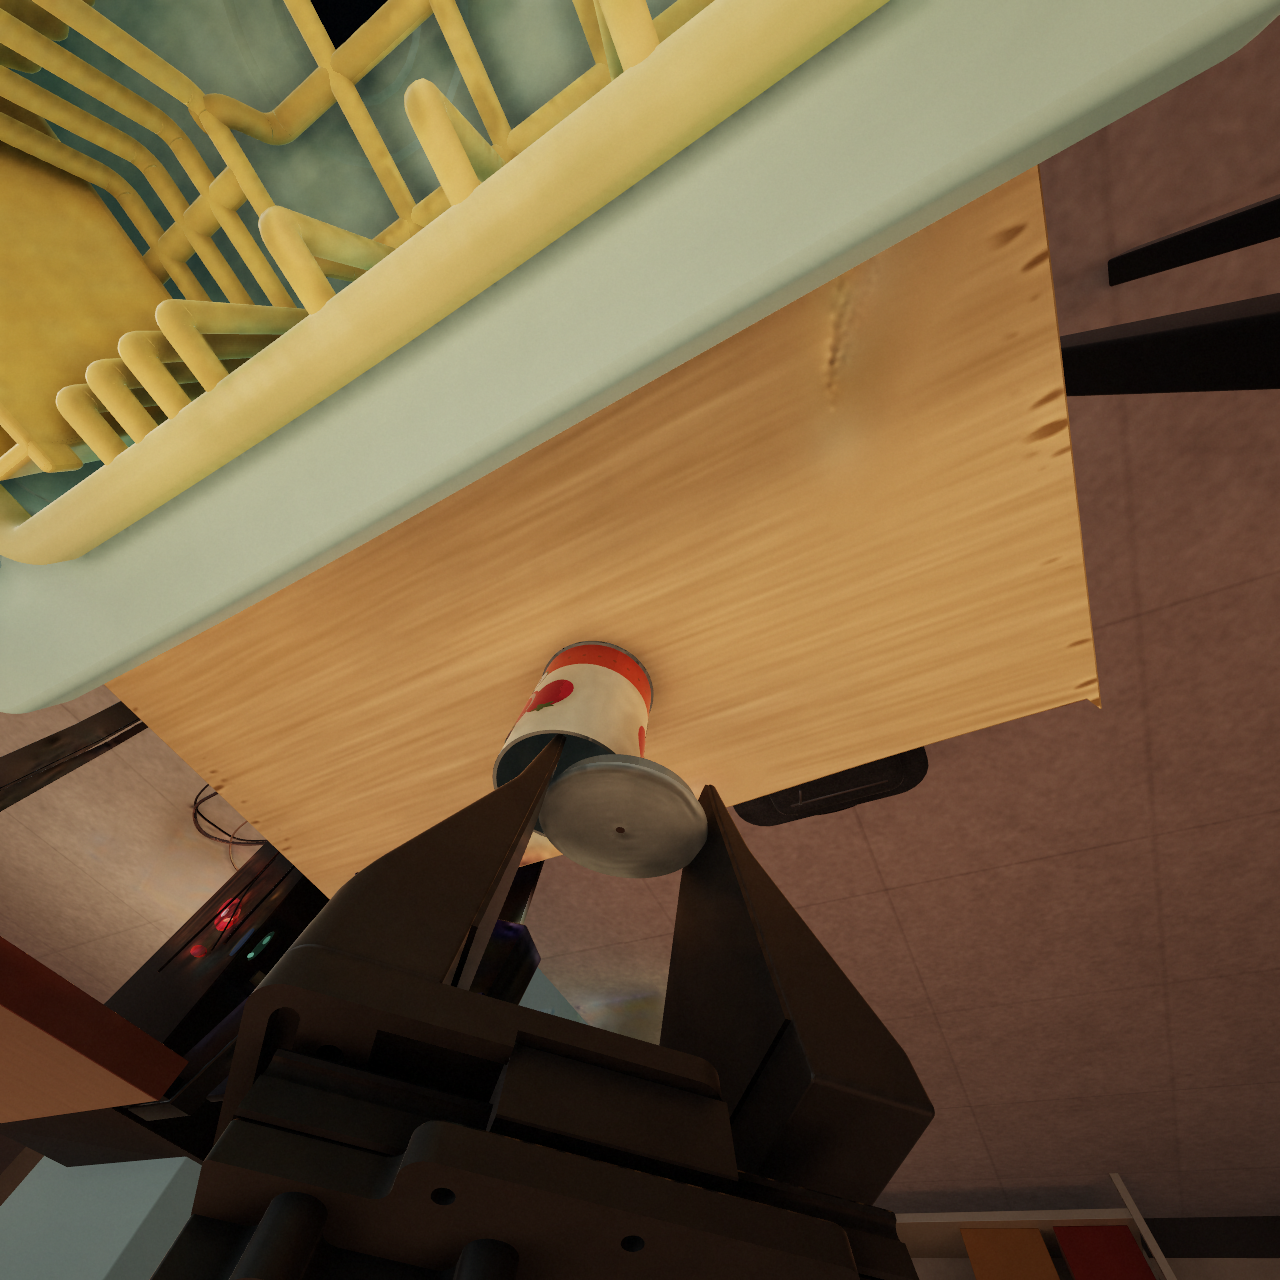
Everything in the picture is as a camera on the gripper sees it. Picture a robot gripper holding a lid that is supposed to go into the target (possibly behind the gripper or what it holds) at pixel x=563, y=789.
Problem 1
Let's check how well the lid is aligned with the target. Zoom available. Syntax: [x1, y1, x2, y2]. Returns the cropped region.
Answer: [360, 560, 880, 1080]
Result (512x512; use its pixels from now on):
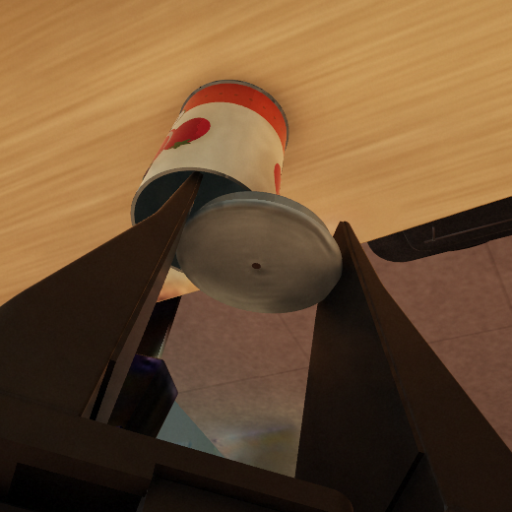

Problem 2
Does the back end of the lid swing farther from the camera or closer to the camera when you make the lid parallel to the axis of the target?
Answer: closer

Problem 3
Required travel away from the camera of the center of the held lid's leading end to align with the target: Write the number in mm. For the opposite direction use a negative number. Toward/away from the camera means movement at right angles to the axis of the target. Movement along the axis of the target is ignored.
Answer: +7.2

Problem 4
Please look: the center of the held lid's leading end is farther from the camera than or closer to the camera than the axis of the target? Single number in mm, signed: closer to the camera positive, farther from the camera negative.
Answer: +7.2
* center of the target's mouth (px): [200, 226]
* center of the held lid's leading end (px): [260, 242]
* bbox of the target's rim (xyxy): [134, 170, 268, 274]
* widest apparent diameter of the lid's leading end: 144 px
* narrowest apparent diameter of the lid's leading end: 95 px
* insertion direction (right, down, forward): [0.10, -0.44, 0.89]
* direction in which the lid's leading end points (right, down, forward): [0.12, -0.52, 0.84]
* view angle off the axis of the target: 46°
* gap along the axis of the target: 7.7 mm
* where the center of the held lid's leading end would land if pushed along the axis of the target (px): [264, 223]
